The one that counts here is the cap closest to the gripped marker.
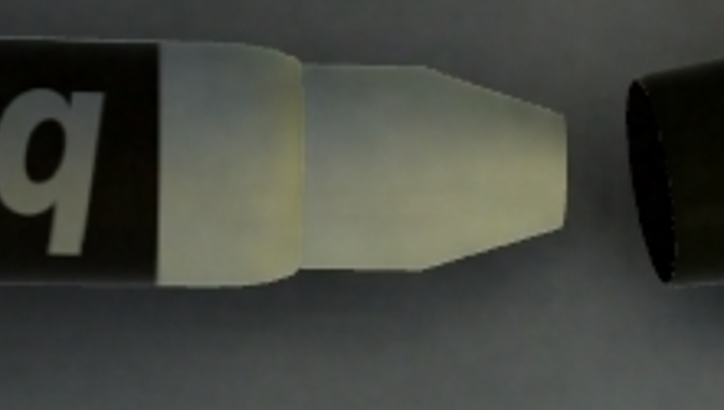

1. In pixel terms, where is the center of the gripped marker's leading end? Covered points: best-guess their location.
[562, 171]
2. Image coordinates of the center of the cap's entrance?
[653, 182]
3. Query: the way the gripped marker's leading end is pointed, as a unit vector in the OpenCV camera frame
[0.99, 0.01, 0.14]
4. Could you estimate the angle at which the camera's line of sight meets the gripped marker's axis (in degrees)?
85°
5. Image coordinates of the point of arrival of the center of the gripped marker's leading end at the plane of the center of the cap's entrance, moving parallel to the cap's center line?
[651, 157]
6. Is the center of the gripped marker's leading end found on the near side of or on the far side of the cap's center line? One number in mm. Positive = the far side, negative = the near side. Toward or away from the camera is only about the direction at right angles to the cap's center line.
-0.6
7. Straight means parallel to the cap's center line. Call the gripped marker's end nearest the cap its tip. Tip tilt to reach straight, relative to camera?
5° away from the camera.
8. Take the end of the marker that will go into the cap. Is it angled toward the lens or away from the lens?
Toward the lens
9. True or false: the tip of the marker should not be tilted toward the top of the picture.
False
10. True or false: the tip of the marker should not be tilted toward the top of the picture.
False
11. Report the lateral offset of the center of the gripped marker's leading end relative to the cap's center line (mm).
1.9 mm
